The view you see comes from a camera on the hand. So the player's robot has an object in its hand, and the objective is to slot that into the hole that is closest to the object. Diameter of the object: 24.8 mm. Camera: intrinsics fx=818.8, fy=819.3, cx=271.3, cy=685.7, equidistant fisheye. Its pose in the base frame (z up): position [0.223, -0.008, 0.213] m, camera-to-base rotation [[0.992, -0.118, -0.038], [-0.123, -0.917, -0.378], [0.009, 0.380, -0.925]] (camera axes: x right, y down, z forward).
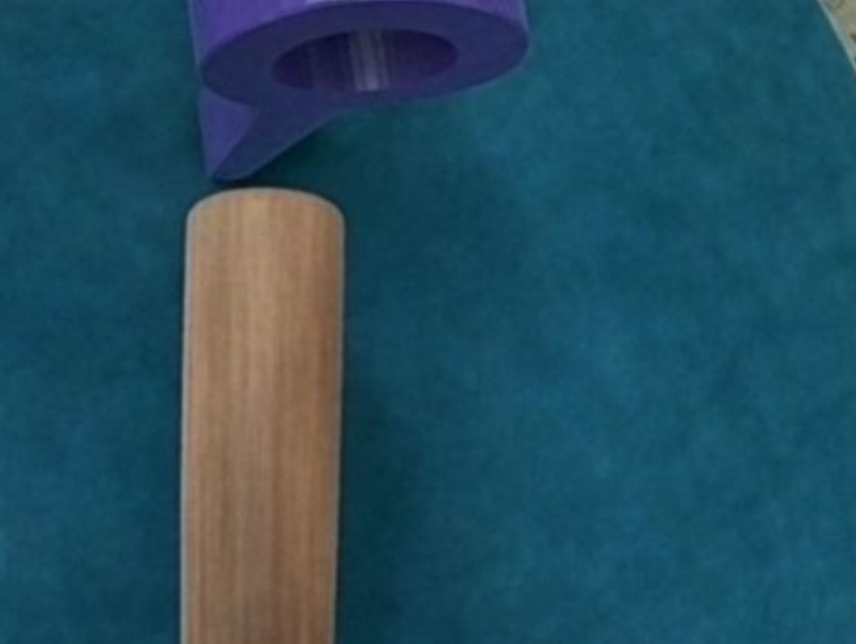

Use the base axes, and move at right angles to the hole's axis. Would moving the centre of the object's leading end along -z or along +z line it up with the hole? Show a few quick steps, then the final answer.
Move right ≈ 18.9 mm, along [1.00, 0.00, 0.10]
Move farther from the camera ≈ -0.2 mm, along [0.10, 0.00, -1.00]
z: 18.9 × 0.1 + -0.2 × -1.0 = 2.1 mm
Answer: +z

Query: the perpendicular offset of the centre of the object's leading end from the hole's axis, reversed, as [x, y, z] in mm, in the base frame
[18.8, 0.0, 2.0]

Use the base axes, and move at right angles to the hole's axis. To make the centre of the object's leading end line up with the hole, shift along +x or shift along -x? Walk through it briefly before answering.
Move right ≈ 18.9 mm, along [1.00, 0.00, 0.10]
Move farther from the camera ≈ -0.2 mm, along [0.10, 0.00, -1.00]
x: 18.9 × 1.0 + -0.2 × 0.1 = 18.9 mm
Answer: +x

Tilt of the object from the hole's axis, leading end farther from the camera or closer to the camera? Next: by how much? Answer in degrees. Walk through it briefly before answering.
If it were straight, the object would be seen about 79° from end-on
It's seen about 72° from end-on
Its back end leans 79 - 72 = 7° closer to the camera, so its leading end points farther from the camera
Answer: farther, 7°

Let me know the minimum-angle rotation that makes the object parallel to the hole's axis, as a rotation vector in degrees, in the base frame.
[7, 0, 8]

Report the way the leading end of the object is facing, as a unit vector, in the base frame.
[0.14, 0.98, -0.12]

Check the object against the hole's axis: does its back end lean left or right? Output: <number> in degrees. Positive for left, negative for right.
+8

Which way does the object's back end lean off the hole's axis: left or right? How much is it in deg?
left, 8°
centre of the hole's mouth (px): (365, 63)
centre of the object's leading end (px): (266, 207)
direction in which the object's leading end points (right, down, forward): [0.02, -0.96, -0.27]
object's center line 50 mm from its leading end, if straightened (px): (303, 504)
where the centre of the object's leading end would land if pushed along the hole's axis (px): (247, 76)
